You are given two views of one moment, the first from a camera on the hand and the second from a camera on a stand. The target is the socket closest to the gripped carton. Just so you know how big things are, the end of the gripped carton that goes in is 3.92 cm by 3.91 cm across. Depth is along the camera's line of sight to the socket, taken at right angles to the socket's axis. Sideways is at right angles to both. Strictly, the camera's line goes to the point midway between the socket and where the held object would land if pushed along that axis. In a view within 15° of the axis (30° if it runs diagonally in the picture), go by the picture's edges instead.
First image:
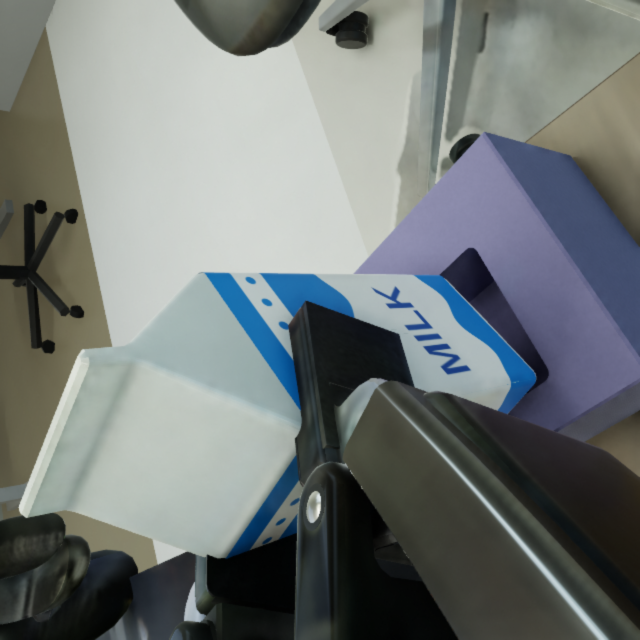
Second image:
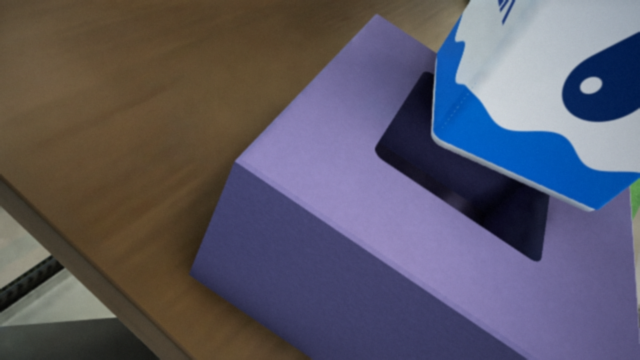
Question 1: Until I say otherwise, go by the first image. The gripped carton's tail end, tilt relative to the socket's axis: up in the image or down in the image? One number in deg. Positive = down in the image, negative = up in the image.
1.4

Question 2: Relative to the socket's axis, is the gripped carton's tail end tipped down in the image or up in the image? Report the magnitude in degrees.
1.4 degrees down

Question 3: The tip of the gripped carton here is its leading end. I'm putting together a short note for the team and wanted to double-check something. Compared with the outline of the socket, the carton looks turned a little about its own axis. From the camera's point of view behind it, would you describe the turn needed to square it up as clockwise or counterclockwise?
Clockwise

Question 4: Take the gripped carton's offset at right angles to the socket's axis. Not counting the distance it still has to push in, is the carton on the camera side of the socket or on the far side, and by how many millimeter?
On the camera side, 0.9 mm.

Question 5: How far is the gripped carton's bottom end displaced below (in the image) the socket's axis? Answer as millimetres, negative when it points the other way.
6.2

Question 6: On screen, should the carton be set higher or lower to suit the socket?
higher

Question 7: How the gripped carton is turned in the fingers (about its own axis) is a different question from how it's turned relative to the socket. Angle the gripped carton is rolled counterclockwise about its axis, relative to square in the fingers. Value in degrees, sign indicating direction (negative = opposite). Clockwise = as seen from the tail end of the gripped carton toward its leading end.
3.7
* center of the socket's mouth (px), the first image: [457, 350]
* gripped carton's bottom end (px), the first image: [450, 373]
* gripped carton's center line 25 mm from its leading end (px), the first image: [390, 384]
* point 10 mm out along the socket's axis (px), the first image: [434, 352]
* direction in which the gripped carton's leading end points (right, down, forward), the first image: [0.71, -0.04, 0.70]
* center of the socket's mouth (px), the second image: [474, 153]
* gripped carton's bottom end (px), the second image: [501, 130]
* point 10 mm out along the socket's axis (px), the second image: [502, 125]
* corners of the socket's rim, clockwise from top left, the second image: [424, 67], [555, 154], [540, 266], [371, 152]
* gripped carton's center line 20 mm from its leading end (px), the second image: [561, 60]
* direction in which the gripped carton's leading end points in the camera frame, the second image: [-0.36, 0.64, 0.68]
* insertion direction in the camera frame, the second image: [-0.38, 0.59, 0.72]
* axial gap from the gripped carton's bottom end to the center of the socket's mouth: 5.5 mm
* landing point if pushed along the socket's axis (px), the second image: [486, 145]
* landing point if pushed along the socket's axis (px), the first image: [462, 372]
